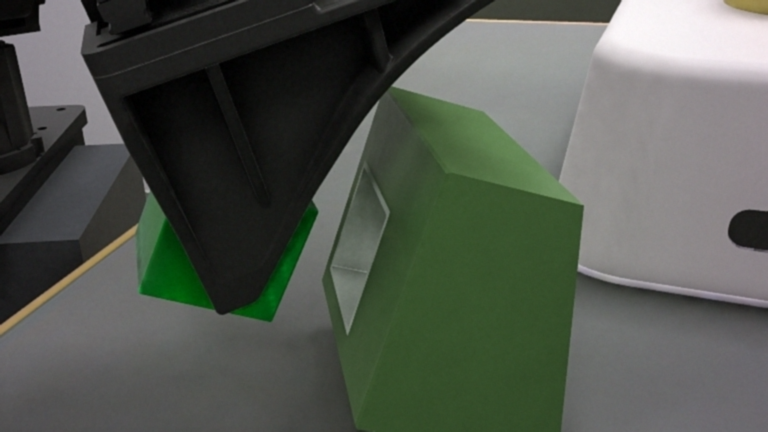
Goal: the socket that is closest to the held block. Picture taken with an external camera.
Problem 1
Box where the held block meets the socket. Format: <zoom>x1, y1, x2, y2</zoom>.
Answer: <zoom>60, 22, 470, 432</zoom>
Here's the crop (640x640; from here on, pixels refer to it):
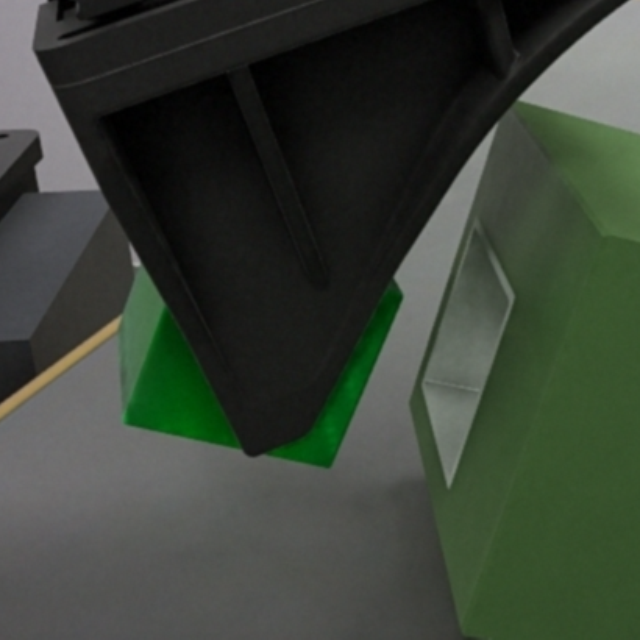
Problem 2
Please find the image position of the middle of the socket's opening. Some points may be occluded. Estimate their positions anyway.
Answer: [463, 345]
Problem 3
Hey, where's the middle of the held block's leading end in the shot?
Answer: [347, 339]
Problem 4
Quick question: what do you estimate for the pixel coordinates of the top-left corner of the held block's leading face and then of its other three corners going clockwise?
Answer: [361, 220], [406, 295], [331, 470], [298, 375]
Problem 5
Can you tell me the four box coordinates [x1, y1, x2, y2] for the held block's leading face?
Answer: [298, 220, 406, 470]
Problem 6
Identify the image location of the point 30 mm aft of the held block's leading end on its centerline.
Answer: [199, 299]
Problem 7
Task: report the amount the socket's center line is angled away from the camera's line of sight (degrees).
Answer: 75°
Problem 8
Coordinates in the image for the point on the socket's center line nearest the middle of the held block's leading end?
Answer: [351, 322]
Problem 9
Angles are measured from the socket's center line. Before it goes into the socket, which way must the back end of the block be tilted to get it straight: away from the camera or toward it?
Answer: The back end must be tilted 9° away from the camera.
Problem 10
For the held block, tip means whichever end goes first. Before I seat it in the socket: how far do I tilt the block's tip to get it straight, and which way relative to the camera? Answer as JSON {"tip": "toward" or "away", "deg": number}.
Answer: {"tip": "toward", "deg": 9}
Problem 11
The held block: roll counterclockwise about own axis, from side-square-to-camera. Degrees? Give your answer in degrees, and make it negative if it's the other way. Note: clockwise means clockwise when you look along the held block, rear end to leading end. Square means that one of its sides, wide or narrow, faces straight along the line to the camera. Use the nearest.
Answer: -21
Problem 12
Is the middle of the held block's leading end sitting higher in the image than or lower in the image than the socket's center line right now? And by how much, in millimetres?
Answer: lower, 3.5 mm
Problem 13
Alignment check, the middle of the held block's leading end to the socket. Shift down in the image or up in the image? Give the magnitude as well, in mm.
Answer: up, 3.5 mm
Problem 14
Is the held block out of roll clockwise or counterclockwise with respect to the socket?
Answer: counterclockwise
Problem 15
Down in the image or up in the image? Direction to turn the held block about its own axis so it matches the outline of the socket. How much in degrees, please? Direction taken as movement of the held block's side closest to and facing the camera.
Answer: down, 2°
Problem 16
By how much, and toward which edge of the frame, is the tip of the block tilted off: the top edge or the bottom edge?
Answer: 3° toward the bottom edge
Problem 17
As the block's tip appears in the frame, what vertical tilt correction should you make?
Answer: Tip tilted up
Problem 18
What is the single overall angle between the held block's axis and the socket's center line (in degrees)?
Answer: 10°
